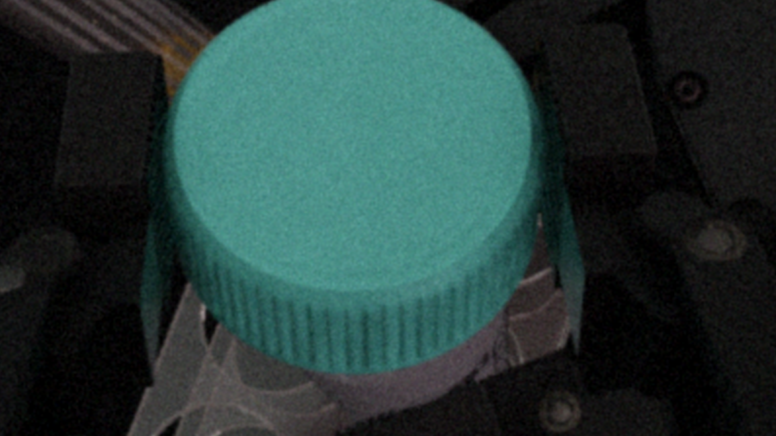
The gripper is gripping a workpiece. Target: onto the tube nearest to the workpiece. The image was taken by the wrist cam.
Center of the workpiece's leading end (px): [355, 205]
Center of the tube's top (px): [371, 252]
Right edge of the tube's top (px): [505, 249]
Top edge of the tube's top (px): [371, 126]
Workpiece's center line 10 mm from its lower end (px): [353, 151]
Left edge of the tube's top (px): [239, 255]
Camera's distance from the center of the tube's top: 15.6 cm
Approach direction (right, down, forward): [0.09, 0.29, 0.95]

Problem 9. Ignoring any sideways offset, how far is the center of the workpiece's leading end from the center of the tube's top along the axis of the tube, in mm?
Hard to tell from nearly end-on: probably 16 to 33 mm. A look from the side would settle it.
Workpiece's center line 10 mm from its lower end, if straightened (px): [343, 175]
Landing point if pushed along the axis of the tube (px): [373, 252]

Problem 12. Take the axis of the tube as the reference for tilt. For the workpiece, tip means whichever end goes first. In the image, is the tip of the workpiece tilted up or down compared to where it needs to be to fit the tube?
down

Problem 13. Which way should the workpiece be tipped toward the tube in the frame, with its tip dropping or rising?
rising

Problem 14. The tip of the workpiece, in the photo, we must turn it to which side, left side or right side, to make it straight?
right
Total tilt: 14°
